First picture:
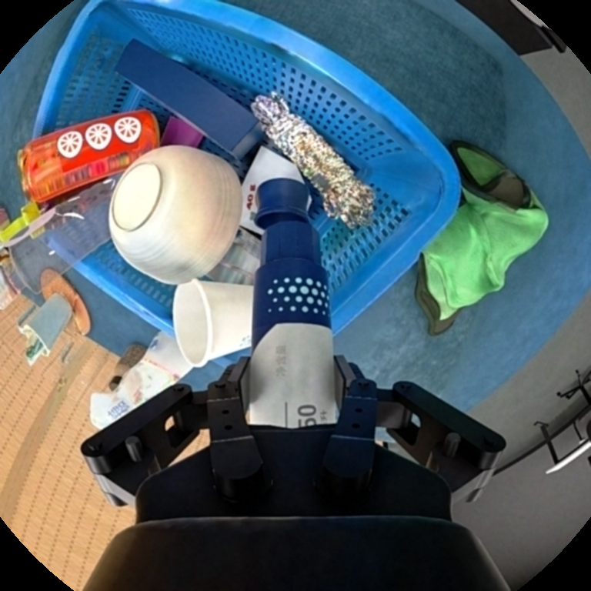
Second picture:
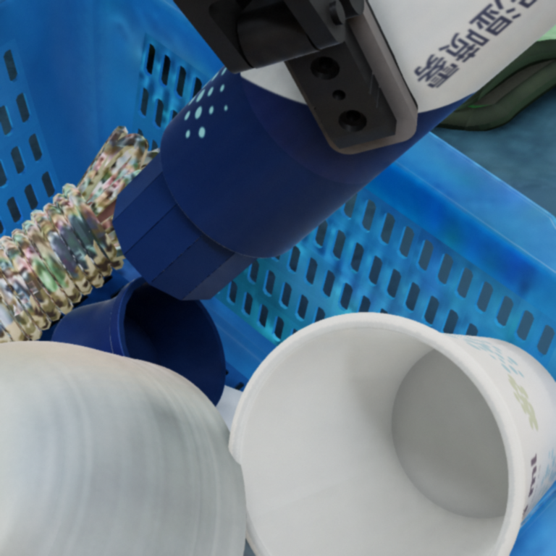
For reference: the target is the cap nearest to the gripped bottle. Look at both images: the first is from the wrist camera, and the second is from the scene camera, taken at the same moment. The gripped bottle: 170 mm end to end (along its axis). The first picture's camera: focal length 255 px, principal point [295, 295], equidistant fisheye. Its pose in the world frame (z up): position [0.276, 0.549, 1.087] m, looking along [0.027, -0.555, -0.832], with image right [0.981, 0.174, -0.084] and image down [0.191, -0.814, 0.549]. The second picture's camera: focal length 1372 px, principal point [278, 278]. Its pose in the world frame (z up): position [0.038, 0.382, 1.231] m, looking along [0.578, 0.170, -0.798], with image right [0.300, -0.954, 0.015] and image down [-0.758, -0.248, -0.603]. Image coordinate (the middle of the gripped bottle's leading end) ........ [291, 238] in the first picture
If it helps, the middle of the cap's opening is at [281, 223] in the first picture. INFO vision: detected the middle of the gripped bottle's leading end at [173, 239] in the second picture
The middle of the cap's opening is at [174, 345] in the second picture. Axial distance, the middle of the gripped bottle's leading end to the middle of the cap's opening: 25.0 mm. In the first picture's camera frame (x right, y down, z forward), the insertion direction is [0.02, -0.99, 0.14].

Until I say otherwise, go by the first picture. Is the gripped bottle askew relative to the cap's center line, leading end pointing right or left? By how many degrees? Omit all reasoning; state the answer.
1.1° left
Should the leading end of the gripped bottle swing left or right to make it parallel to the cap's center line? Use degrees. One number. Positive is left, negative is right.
-1.1
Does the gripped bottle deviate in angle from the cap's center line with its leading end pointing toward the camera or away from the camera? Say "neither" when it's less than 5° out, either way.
Away
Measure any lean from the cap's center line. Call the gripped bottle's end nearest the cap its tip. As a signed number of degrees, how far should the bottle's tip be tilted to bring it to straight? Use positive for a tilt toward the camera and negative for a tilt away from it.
+13.7°
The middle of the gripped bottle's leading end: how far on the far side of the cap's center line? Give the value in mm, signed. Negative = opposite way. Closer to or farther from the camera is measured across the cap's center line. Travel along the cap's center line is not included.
-30
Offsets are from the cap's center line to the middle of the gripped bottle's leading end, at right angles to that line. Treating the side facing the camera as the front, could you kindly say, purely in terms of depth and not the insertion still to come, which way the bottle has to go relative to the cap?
Toward the back
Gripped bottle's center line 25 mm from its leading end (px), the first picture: [291, 269]
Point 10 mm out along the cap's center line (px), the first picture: [281, 233]
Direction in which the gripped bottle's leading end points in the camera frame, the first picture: [-0.01, -0.93, 0.37]
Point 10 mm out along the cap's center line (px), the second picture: [197, 335]
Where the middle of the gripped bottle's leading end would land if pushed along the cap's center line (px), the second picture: [114, 269]
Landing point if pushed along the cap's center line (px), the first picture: [291, 207]
